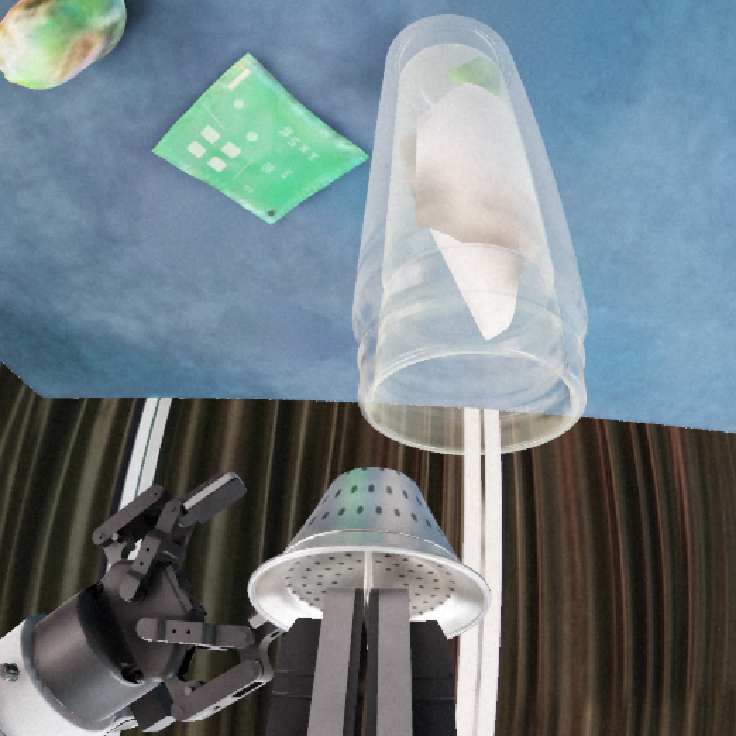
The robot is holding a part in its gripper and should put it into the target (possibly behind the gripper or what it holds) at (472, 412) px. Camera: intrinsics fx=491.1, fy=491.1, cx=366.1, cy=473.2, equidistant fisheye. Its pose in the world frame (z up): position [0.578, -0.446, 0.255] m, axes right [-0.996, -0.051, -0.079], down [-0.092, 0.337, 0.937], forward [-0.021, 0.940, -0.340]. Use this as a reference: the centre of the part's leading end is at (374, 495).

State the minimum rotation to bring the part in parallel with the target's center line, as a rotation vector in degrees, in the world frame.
[-20, 1, 0]
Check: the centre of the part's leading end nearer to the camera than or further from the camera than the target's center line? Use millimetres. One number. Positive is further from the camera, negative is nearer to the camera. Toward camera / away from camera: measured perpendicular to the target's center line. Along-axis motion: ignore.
-2.4
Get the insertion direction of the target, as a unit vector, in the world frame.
[0.00, 0.00, -1.00]
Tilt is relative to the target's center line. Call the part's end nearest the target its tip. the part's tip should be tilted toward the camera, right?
yes
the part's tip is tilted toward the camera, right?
no
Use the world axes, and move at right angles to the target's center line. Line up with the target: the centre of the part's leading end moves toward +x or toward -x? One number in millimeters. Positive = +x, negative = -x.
-22.0
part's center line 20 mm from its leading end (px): (370, 576)
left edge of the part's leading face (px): (327, 496)
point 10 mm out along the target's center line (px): (472, 450)
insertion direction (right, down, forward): [0.08, -0.94, 0.34]
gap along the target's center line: 22.7 mm
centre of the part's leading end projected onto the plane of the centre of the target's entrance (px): (381, 404)
